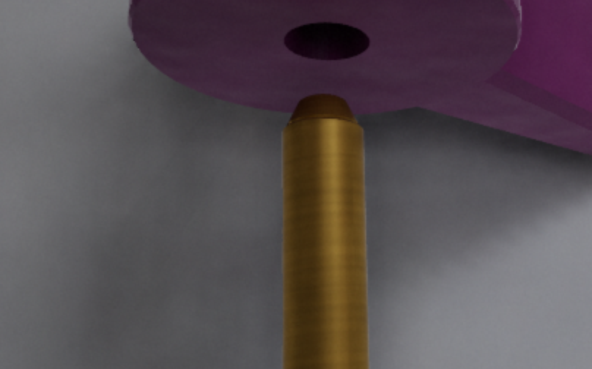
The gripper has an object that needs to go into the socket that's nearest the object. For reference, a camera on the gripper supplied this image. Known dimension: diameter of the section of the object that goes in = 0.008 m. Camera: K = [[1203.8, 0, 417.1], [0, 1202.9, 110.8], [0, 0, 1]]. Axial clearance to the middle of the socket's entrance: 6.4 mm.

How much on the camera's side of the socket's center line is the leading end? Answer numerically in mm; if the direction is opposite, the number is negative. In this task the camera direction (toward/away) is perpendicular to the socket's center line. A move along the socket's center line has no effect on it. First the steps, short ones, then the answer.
Leading end at (322, 100), socket at (326, 41)
Gap along the axis ≈ 6.4 mm
Pushed straight in, it lands at (323, 42)
Its miss has a component of 0.7 px further from the camera
Scale that way ≈ 4.34 px/mm
Offset = 0.7 / 4.34 = 0.2 mm
Answer: -0.2

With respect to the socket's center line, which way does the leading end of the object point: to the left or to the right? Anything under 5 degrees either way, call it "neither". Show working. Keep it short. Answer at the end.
Leading end at (322, 100)
20 mm back along its center line: (325, 300)
If it were straight, that would be at (318, 298)
The difference has a component of 6.5 px to the right
At about 10.77 px/mm, that's 6.5 / 10.77 = 0.6 mm
Its rear end leans asin(0.6 / 20) = 2° that way, so its leading end points to the left
Answer: neither
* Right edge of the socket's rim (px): (369, 42)
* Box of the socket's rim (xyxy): [283, 22, 369, 60]
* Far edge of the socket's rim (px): (326, 60)
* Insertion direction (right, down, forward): [-0.01, -0.92, 0.39]
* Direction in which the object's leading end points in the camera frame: [-0.04, -0.94, 0.34]
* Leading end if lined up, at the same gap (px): (325, 100)
